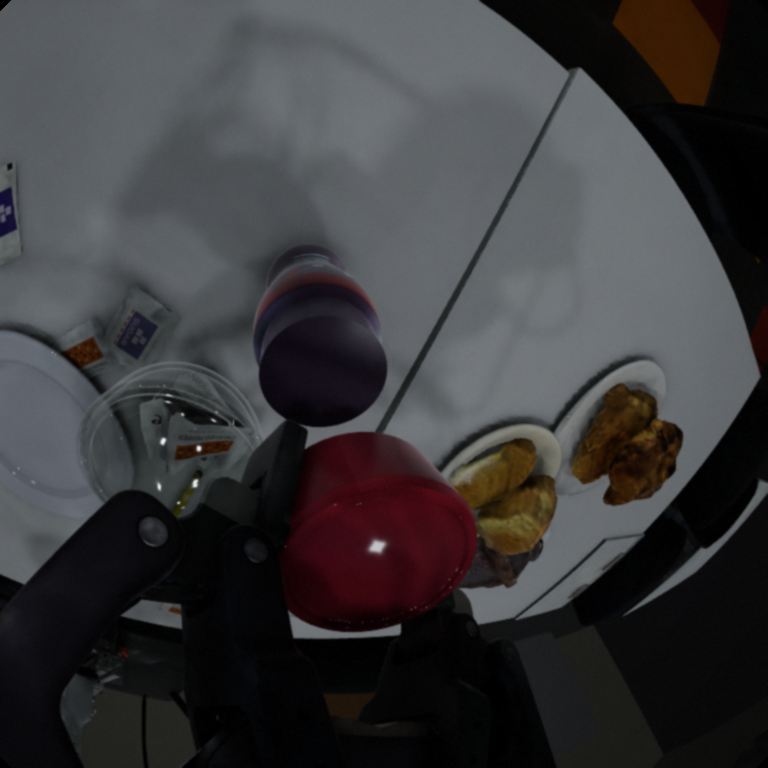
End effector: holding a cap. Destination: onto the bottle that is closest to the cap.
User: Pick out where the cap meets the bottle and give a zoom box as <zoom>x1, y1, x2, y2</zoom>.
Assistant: <zoom>100, 270, 530, 700</zoom>
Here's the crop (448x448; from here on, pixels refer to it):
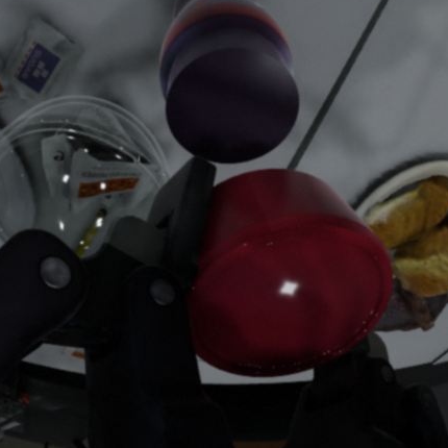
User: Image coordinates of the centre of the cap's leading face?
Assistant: (265, 249)
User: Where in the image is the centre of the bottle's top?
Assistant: (233, 111)
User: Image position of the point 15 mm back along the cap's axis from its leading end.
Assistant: (279, 282)
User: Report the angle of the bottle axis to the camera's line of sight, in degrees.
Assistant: 31
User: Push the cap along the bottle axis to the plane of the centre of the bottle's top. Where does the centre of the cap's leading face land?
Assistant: (248, 171)
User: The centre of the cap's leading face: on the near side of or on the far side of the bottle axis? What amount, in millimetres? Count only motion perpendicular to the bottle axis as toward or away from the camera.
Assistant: 25.3 mm to the far side
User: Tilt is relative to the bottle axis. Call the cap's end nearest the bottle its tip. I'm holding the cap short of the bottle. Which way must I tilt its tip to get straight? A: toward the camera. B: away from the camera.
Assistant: A
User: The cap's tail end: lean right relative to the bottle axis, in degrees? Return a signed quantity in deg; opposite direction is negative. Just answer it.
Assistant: +5
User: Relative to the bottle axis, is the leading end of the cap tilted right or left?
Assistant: left
